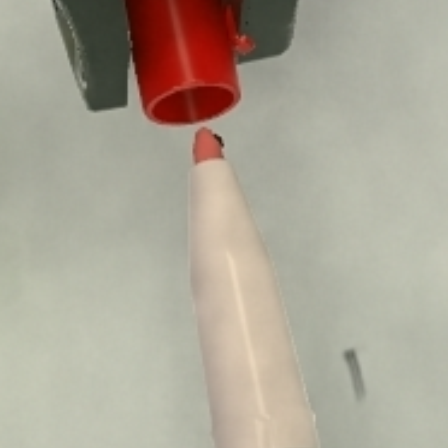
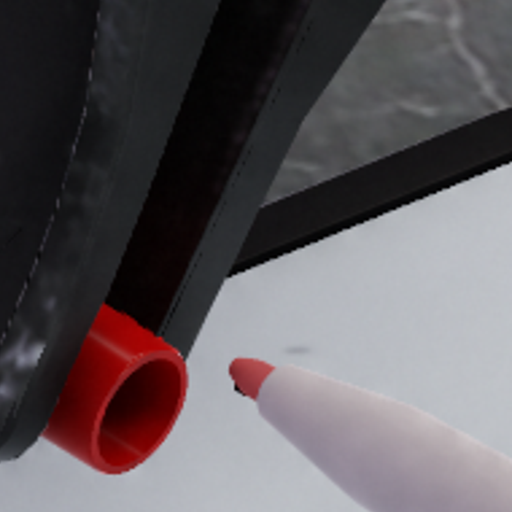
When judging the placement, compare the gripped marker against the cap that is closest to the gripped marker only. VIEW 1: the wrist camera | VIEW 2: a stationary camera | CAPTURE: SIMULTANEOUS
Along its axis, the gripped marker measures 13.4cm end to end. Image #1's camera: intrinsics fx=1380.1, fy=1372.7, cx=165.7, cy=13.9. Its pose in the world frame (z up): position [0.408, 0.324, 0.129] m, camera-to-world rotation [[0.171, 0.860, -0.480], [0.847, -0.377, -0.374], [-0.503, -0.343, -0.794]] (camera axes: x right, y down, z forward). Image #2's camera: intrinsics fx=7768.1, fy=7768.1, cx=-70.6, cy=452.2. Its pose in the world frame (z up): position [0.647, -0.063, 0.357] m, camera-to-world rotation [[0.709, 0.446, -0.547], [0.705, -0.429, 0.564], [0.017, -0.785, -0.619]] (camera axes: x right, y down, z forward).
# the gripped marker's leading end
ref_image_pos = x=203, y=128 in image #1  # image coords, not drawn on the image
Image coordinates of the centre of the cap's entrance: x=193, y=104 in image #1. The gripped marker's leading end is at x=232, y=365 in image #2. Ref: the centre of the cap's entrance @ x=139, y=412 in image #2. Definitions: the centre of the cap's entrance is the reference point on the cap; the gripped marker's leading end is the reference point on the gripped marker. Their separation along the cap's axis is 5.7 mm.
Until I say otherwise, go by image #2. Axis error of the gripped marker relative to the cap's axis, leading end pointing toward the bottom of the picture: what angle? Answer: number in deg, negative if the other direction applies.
1
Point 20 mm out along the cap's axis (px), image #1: x=231, y=286
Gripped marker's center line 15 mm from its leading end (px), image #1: x=232, y=271
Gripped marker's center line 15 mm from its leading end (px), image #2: x=386, y=456
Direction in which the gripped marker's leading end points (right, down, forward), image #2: [-0.71, -0.44, 0.55]
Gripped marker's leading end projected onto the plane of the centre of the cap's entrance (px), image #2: x=174, y=329
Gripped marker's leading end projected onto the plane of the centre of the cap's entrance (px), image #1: x=192, y=77
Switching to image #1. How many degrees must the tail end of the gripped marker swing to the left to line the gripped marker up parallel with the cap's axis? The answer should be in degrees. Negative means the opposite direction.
-1
